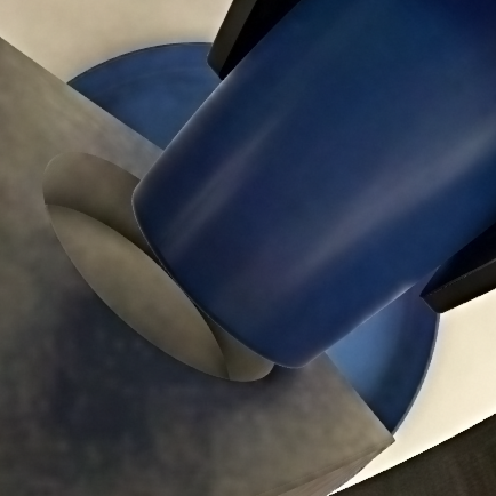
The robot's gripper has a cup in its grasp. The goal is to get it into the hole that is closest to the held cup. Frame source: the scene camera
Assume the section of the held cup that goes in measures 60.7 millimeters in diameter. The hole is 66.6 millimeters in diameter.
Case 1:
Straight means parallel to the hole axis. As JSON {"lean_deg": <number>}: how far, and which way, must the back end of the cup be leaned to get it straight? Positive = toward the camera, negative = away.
{"lean_deg": 5}
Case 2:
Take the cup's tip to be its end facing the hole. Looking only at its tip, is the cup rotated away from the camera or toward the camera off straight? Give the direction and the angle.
Toward the camera, 5°
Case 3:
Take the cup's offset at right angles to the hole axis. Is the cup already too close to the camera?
No
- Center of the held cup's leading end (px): (219, 278)
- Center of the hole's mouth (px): (168, 257)
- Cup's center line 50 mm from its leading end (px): (374, 132)
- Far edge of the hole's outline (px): (201, 231)
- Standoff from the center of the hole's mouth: 2.5 mm
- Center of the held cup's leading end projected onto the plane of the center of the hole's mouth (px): (212, 285)
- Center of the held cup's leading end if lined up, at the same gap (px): (175, 249)
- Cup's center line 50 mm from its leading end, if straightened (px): (375, 128)
